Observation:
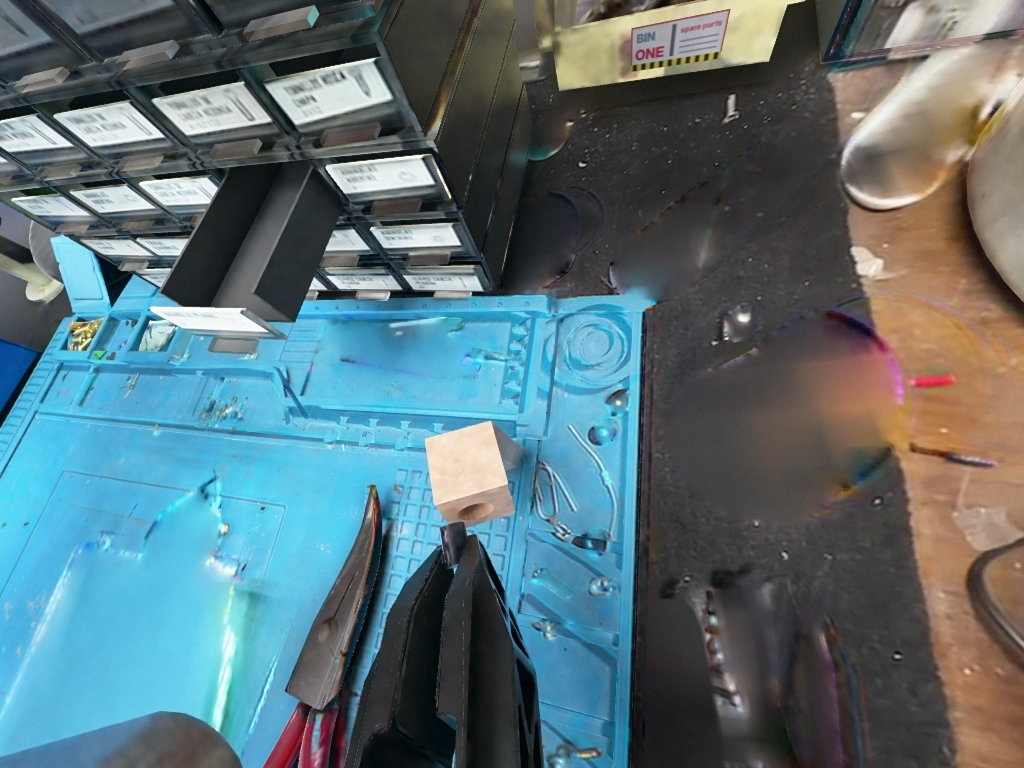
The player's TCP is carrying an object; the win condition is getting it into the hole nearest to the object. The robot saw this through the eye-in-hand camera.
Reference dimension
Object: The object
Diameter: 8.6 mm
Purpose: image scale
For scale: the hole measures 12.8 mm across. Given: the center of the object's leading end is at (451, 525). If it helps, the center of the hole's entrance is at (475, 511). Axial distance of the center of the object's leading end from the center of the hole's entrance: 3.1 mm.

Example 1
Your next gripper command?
Swing the object's rear end 11° to the near side, pivoting on its leading end. Shift the object 8.6 mm right. Then push it straight in.
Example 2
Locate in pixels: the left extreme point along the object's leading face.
(439, 529)
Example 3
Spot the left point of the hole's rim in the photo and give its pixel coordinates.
(456, 516)
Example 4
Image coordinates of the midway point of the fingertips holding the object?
(460, 543)
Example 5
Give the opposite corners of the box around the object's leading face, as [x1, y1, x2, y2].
[439, 521, 464, 529]
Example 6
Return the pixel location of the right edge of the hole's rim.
(493, 507)
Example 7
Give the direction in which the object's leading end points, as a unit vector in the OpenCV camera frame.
[-0.26, -0.85, 0.46]
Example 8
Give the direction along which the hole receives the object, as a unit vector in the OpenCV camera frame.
[-0.25, -0.74, 0.62]
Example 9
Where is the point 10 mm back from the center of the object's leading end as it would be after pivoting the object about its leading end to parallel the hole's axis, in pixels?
(456, 556)
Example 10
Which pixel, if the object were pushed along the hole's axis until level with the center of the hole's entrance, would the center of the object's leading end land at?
(450, 517)
